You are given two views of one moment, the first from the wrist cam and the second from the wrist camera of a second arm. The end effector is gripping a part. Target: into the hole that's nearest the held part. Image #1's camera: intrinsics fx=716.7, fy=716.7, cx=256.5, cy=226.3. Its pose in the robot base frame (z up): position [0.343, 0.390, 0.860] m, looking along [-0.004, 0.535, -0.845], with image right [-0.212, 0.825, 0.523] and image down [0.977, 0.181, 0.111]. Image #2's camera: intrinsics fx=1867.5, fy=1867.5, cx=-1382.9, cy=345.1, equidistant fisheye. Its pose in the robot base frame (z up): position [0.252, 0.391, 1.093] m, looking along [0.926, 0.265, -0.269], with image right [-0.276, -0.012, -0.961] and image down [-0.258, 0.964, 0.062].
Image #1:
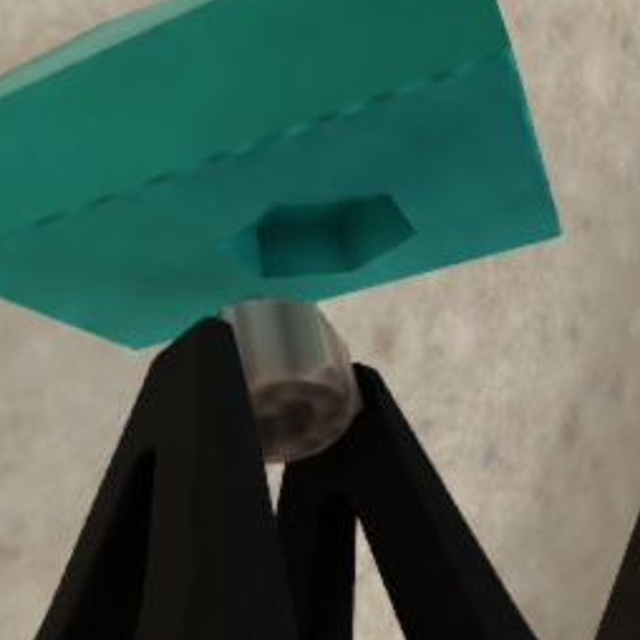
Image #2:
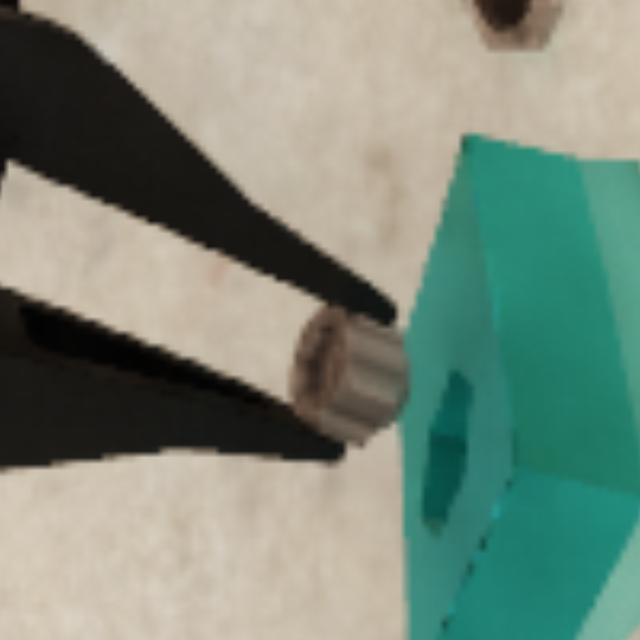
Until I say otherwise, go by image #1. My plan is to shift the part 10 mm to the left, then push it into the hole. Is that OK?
No. That move goes the wrong way. Swing the part's back end 3° to the left and 20° further from the camera, pivoting on its leading end. Move the part 10 mm to the right. Then guide it straight in.
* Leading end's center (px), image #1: (260, 325)
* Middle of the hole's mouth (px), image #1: (319, 240)
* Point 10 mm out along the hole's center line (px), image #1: (329, 307)
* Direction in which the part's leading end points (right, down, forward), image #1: [-0.12, -0.67, 0.73]
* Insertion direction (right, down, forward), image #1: [-0.10, -0.89, 0.45]
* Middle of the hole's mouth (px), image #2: (446, 452)
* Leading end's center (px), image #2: (389, 388)
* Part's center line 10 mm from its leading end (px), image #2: (344, 370)
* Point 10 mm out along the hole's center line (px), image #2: (392, 440)
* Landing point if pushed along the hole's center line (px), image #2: (445, 401)
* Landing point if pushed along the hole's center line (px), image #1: (252, 254)
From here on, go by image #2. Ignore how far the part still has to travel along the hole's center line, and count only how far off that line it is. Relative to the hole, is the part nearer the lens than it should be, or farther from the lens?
Farther
